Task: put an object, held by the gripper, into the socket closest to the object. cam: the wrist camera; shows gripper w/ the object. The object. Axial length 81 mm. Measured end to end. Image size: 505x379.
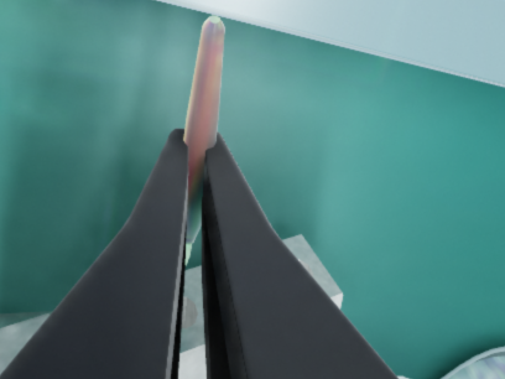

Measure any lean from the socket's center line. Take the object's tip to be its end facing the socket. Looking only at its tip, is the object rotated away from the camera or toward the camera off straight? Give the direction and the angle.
Away from the camera, 16.4°

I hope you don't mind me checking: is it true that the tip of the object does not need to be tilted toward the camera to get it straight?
No

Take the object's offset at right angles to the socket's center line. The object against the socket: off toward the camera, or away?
away
